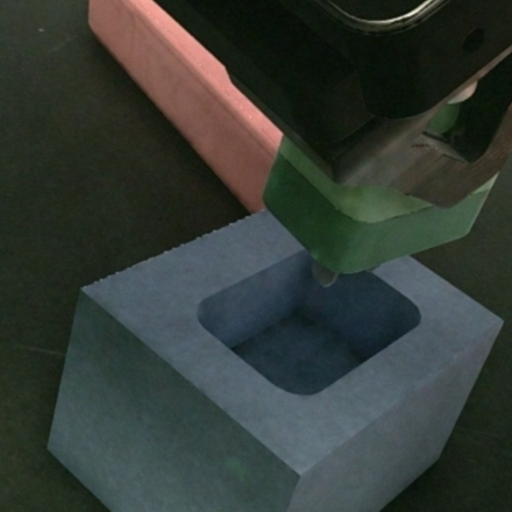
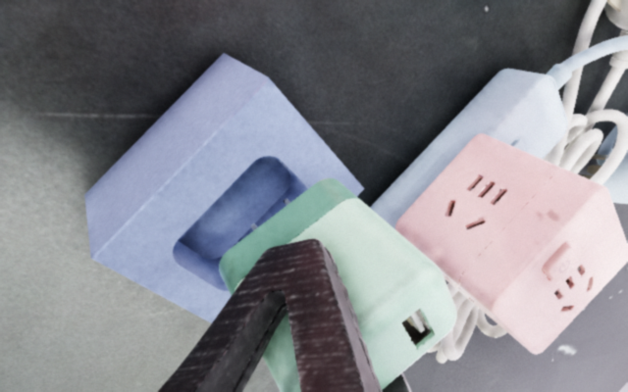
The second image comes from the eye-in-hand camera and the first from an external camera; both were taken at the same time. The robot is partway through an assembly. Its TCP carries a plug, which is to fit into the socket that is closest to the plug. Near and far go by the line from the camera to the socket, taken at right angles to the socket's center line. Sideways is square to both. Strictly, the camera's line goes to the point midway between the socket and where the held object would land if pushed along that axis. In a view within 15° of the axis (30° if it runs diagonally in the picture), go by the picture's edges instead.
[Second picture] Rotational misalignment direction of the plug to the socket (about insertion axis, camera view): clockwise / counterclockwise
clockwise
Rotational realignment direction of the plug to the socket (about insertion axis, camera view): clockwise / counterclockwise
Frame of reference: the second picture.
counterclockwise
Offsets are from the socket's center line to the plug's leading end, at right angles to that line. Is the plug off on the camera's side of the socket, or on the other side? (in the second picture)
the camera's side
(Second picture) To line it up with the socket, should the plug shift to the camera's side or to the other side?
the other side
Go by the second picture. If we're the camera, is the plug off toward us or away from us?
toward us
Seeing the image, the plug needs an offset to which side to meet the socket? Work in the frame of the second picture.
The left
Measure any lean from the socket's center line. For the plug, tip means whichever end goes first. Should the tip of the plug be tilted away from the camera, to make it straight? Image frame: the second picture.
Yes
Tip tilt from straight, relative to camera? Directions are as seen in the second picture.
4° toward the camera.
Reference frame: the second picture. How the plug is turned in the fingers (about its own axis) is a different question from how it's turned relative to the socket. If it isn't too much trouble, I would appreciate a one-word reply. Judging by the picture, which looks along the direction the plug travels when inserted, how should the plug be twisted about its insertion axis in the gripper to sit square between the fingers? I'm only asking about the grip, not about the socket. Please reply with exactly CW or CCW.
CCW
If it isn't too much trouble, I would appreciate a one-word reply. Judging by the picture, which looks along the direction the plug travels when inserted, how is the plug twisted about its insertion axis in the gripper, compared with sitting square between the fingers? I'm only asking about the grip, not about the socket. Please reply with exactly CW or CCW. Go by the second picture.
CW
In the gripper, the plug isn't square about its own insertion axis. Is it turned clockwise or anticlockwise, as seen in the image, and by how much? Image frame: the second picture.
clockwise, 2°
